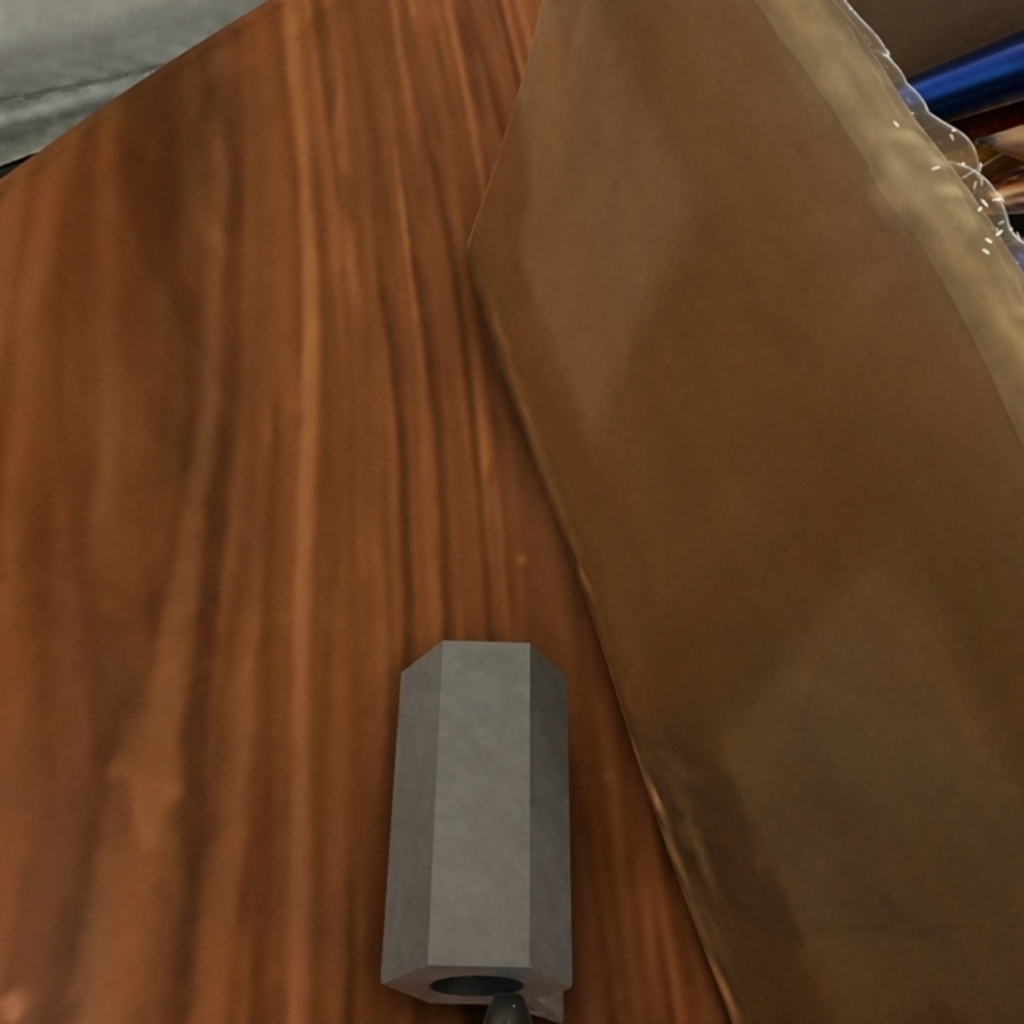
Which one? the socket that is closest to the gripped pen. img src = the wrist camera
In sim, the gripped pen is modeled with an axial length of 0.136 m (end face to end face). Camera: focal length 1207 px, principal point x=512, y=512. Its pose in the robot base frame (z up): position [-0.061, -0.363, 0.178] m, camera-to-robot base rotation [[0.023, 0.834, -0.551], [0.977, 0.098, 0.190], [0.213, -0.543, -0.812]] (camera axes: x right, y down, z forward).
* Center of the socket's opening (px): x=476, y=986
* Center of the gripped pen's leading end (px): x=508, y=993
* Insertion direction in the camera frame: [0.01, -0.83, 0.56]
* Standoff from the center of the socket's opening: 1 mm
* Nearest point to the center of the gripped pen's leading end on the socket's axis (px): x=476, y=995

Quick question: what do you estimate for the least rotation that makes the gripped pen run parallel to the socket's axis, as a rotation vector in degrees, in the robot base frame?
[0, -13, -3]

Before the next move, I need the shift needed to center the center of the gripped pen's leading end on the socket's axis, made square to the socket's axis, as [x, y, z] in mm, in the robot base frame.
[-0.1, -3.6, -2.4]

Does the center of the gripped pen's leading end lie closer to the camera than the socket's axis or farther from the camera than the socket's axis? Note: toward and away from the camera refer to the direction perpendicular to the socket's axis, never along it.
Closer

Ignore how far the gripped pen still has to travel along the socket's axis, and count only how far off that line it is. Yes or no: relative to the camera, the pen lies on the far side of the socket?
No

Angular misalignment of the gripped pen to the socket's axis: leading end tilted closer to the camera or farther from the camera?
Closer

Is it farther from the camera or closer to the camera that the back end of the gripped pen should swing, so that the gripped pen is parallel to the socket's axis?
Closer
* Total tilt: 14°
